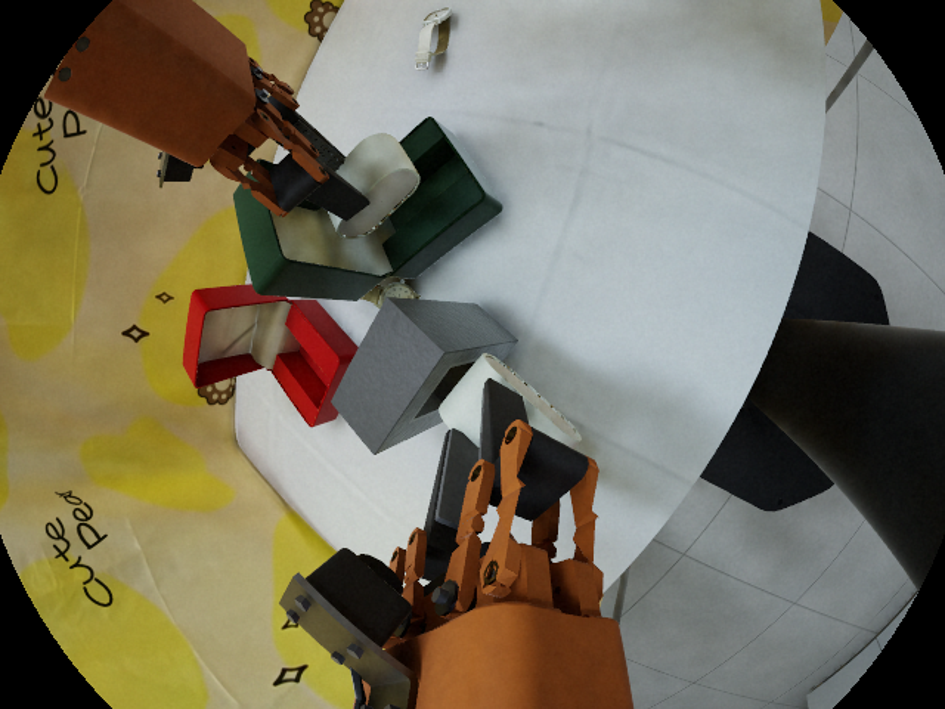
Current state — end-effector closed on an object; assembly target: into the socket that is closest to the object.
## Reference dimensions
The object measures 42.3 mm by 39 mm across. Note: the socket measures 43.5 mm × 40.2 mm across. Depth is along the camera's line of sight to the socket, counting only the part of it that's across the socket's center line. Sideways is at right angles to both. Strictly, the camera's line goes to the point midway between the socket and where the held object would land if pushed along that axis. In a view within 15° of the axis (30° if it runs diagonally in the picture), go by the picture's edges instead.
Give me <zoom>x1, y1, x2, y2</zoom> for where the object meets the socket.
<zoom>370, 300, 520, 450</zoom>
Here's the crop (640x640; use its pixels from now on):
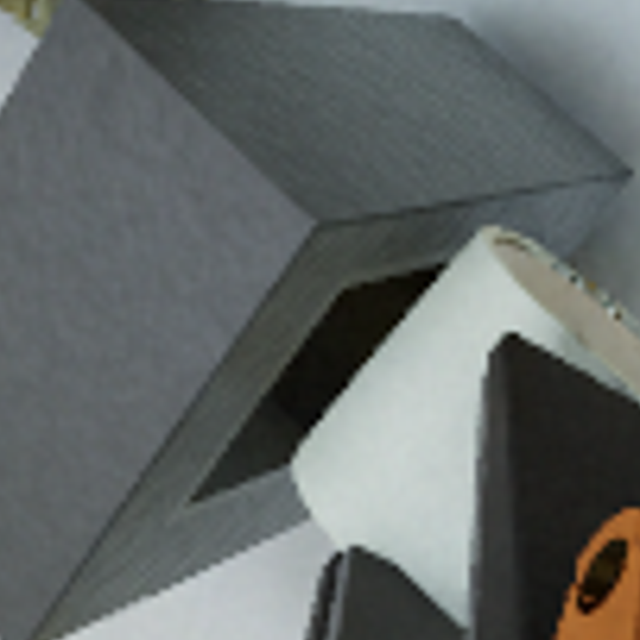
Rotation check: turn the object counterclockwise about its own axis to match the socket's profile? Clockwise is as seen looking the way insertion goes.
yes
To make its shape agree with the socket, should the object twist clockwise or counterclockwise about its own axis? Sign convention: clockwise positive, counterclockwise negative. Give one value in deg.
-9
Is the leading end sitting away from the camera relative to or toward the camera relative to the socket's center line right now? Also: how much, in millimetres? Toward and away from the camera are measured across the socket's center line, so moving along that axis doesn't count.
Unclear from this view: somewhere between 16.0 mm toward and 1.0 mm toward. A closer look or another angle would help.
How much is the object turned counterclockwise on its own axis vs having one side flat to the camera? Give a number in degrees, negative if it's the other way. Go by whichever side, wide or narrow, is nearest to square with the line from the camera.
16
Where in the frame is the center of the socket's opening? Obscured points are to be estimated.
(331, 379)
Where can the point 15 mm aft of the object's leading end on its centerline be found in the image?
(474, 408)
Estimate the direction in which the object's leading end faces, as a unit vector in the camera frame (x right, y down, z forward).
[-0.71, -0.64, 0.28]
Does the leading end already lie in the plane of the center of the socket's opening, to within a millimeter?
no
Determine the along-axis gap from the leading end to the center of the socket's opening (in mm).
5.2 mm
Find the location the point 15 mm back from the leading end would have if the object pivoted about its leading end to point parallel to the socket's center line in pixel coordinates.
(472, 409)
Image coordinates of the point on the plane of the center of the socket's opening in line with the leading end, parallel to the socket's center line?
(371, 312)
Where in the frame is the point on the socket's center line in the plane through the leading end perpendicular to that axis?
(356, 403)
